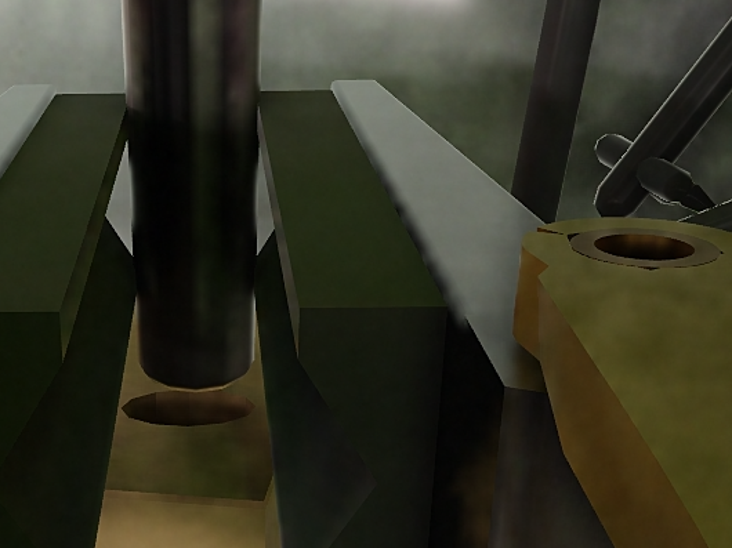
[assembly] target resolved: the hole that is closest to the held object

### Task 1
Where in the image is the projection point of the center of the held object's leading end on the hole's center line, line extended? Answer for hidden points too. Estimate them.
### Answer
[188, 376]
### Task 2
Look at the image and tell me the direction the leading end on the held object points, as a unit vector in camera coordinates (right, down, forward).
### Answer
[0.02, 0.78, 0.62]
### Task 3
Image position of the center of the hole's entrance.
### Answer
[188, 407]
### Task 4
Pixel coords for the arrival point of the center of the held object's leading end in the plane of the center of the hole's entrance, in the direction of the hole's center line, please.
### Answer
[196, 401]
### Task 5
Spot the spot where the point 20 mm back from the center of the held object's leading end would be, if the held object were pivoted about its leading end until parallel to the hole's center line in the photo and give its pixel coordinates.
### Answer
[194, 187]
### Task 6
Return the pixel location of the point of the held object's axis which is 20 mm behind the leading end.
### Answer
[194, 204]
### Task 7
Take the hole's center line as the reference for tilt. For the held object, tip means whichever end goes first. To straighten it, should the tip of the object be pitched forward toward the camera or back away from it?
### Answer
The tip should be pitched forward toward the camera.
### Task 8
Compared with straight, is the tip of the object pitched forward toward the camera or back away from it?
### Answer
The tip is pitched back away from the camera.
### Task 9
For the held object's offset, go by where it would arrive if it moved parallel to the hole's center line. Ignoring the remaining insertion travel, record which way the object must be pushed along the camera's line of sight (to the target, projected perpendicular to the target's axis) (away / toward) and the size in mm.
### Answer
Toward, 1.7 mm
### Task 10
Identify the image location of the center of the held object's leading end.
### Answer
[196, 371]
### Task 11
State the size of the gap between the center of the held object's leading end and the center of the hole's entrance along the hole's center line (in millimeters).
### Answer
3.5
